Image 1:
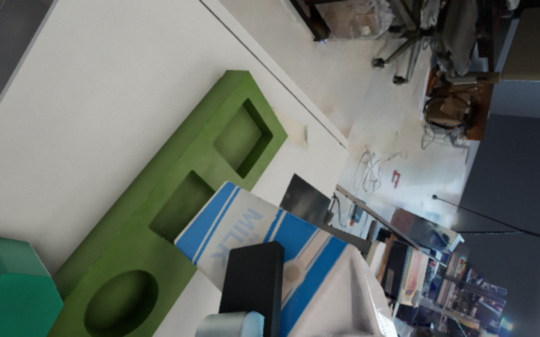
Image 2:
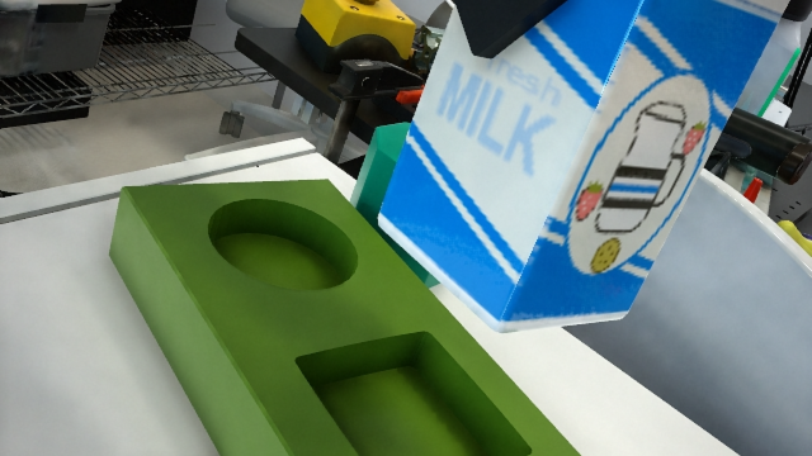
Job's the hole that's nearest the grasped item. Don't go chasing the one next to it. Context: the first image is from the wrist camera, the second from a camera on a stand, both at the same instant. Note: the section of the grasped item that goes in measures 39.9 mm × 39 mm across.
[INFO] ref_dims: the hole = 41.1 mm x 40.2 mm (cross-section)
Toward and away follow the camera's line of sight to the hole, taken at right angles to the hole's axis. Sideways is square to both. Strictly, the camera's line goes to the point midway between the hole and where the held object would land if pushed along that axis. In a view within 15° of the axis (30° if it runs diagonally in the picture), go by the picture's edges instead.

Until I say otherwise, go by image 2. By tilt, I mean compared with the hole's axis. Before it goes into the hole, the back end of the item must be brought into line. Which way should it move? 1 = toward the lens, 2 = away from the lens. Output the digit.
1
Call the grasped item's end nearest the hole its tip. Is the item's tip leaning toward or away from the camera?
It's leaning toward the camera.
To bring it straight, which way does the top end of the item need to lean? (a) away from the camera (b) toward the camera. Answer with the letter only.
b
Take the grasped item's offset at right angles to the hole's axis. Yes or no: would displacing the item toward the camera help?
Yes
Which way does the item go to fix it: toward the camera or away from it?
Toward the camera, 5.7 mm.
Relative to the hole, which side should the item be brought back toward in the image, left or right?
Left
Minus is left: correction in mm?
-4.0 mm
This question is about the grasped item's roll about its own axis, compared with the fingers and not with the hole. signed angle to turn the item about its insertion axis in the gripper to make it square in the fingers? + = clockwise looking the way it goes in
-2°
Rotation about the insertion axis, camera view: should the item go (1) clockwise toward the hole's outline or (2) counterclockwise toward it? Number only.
2
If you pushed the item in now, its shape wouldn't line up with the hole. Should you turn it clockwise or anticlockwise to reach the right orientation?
Turn it anticlockwise.
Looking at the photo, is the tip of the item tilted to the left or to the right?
To the right.
